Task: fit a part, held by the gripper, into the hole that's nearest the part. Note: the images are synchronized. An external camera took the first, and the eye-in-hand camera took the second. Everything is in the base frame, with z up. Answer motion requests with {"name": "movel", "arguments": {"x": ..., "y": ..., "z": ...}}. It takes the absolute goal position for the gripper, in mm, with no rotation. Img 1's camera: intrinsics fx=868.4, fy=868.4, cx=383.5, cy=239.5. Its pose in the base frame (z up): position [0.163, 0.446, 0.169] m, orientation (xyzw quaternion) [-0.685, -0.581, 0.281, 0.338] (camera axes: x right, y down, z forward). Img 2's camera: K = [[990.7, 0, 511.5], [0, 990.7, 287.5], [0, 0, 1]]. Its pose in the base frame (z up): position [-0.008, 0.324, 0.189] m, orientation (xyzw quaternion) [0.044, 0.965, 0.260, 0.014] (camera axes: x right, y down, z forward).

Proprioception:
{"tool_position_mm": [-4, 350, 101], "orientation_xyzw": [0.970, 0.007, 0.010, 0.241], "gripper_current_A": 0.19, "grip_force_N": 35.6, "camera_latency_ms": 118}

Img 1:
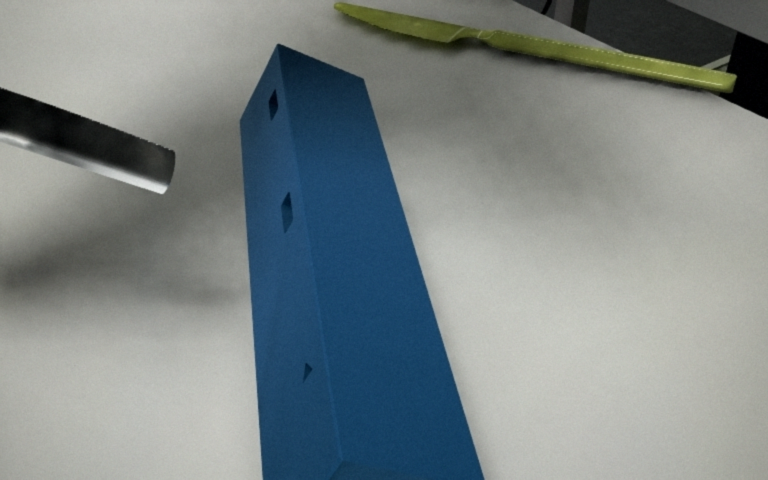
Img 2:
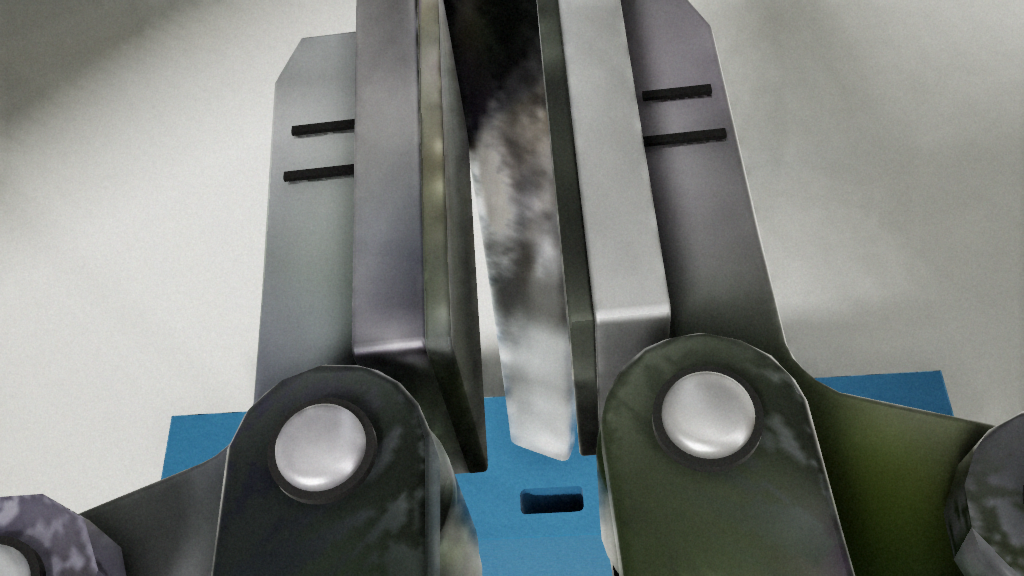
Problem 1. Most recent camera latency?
118 ms
